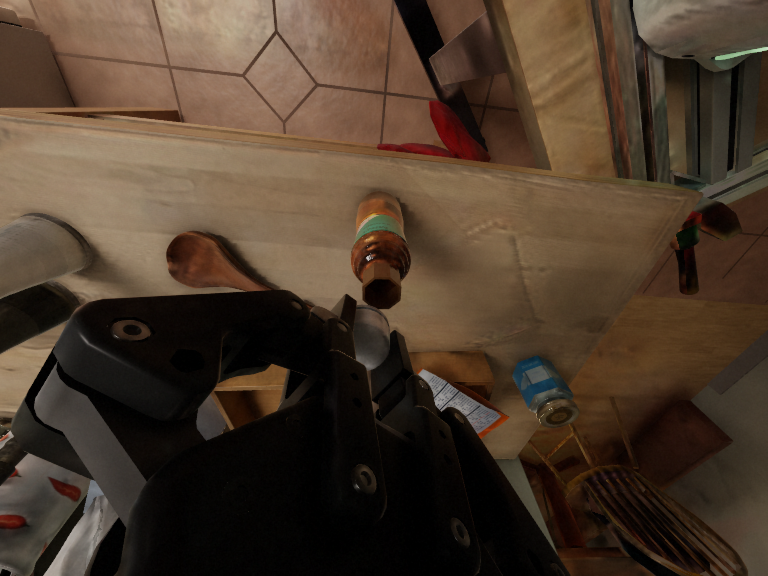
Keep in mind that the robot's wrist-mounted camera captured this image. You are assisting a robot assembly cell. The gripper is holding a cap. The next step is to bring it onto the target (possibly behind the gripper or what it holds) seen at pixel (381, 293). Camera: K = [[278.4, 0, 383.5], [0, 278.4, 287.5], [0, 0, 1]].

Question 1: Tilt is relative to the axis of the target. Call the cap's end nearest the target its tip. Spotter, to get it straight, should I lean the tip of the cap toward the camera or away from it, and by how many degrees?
Toward the camera, 14°
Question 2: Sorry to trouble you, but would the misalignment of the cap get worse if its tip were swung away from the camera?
Yes
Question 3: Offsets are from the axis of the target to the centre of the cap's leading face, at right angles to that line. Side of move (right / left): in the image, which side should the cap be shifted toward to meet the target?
Right
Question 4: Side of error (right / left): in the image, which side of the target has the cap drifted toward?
Left
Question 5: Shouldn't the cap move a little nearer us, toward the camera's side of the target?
Yes
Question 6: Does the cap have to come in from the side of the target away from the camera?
Yes
